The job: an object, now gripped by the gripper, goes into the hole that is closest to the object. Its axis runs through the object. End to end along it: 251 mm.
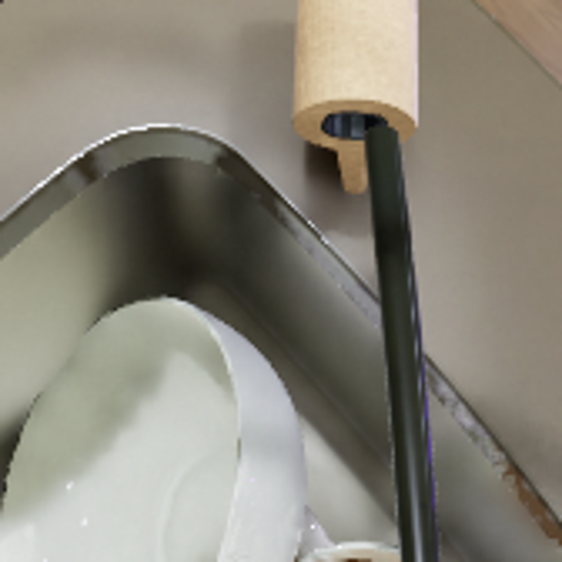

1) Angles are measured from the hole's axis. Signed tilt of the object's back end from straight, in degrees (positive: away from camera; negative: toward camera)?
-13.0°
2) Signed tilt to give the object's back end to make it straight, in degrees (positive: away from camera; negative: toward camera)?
+13.0°
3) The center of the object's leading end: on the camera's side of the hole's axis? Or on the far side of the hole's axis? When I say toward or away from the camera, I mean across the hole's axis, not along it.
Camera's side
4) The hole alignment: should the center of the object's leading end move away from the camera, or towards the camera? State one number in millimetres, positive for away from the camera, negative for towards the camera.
+10
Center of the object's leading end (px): [380, 133]
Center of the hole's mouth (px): [354, 126]
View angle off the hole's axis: 62.2 degrees
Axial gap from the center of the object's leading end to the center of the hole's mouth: 7 mm
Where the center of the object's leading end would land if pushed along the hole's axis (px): [381, 108]
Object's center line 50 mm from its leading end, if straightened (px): [376, 340]
